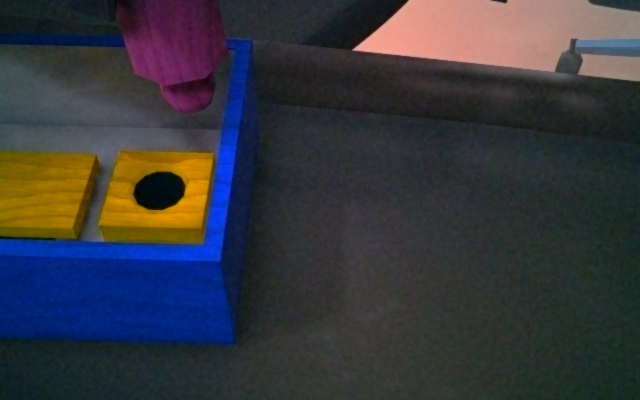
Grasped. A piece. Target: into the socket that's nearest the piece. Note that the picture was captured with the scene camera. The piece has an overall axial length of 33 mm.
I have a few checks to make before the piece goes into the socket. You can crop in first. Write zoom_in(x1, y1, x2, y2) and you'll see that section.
zoom_in(60, 0, 410, 350)
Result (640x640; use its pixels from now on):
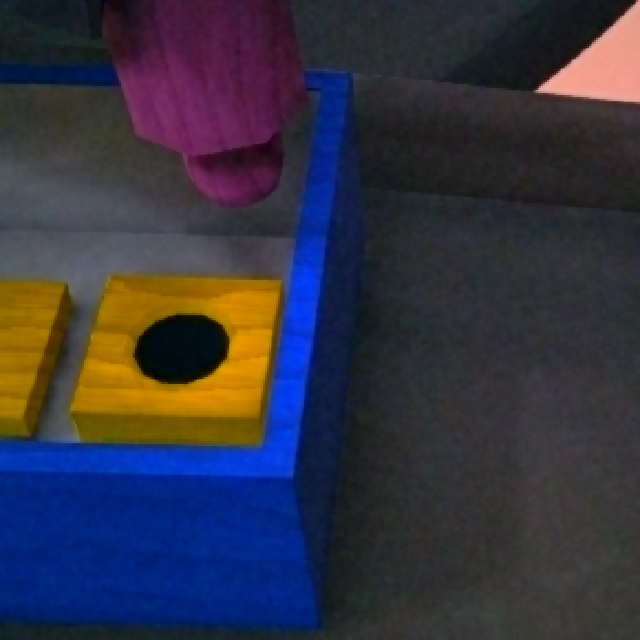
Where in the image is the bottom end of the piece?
(242, 184)
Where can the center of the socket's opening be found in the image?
(180, 342)
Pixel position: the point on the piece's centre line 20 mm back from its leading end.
(200, 22)
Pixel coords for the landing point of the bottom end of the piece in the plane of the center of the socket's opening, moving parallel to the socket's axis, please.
(268, 335)
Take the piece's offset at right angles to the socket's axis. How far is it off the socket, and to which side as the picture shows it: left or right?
10.3 mm to the right
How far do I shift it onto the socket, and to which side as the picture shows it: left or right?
10.3 mm to the left
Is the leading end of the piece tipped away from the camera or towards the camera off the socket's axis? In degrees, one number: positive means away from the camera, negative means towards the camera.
-3
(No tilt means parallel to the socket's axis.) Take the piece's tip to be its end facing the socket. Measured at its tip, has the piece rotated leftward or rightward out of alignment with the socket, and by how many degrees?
Rightward, 3°
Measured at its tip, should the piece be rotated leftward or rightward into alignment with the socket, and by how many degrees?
Leftward, 3°
